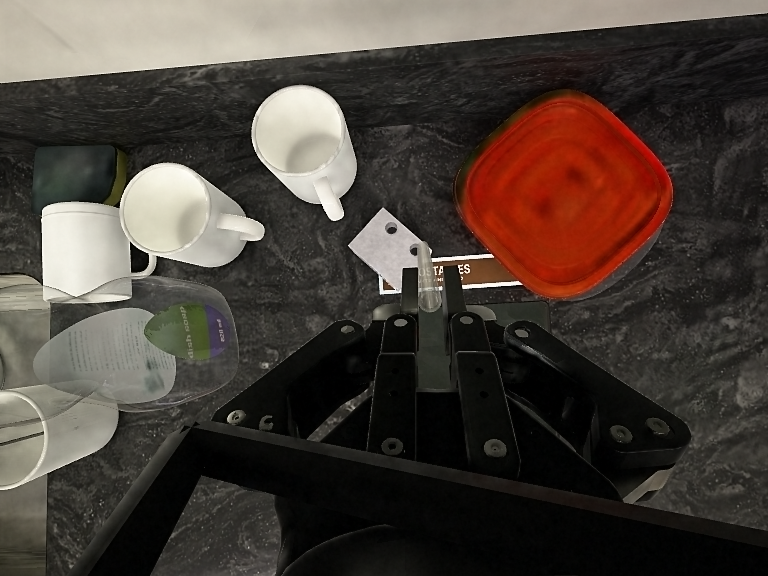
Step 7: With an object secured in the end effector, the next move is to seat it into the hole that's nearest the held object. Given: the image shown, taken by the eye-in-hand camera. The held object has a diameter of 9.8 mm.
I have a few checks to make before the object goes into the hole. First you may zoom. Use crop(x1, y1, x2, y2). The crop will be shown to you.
crop(380, 180, 480, 280)
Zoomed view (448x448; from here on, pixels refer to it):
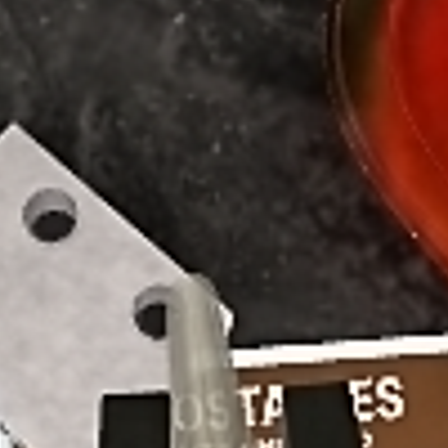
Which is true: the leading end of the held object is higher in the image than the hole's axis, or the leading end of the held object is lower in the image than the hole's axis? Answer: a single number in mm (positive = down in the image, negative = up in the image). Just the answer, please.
-2.1
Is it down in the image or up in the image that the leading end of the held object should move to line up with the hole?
down
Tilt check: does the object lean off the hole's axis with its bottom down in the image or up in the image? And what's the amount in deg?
up, 17°
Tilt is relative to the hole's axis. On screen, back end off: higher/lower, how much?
Lower, 17°
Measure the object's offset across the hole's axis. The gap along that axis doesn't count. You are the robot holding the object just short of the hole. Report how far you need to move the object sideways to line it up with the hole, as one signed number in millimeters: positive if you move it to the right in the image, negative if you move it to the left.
-6.4 mm
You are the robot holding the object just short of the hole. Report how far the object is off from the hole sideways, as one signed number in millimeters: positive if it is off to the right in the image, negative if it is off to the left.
+6.4 mm
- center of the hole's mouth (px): (160,311)
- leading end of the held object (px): (192,298)
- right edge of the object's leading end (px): (216,298)
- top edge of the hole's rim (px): (159,284)
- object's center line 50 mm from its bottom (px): (196,329)
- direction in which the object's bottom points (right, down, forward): [0.08, -0.20, 0.98]
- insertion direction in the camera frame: [0.07, 0.08, 0.99]
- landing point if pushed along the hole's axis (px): (191,301)
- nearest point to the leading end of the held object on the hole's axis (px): (160,309)
